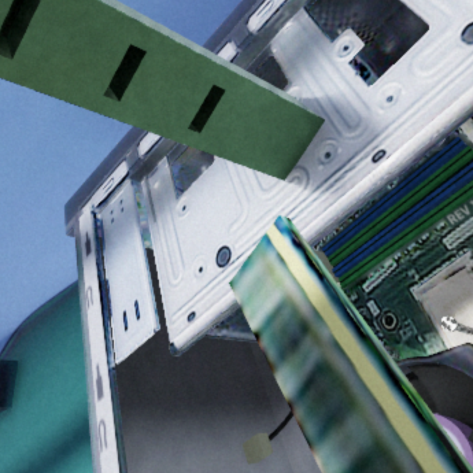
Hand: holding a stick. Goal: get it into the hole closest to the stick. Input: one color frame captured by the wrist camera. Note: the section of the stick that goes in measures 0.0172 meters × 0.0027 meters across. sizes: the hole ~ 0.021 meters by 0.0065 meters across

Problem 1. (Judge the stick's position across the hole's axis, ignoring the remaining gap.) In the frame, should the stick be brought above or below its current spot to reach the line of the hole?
Below
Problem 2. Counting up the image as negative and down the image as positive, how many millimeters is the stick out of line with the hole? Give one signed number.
-3.9 mm
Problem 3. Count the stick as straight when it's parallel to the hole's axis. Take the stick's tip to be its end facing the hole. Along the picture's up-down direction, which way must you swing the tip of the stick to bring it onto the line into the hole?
Downward
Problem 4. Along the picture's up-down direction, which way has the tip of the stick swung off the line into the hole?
Upward
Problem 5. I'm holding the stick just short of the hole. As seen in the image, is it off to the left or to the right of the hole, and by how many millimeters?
To the left, 2.0 mm
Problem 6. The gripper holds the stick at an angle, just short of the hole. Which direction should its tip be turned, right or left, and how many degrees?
Left, 4 degrees
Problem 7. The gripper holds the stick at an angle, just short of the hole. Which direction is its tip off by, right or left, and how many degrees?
Right, 4 degrees
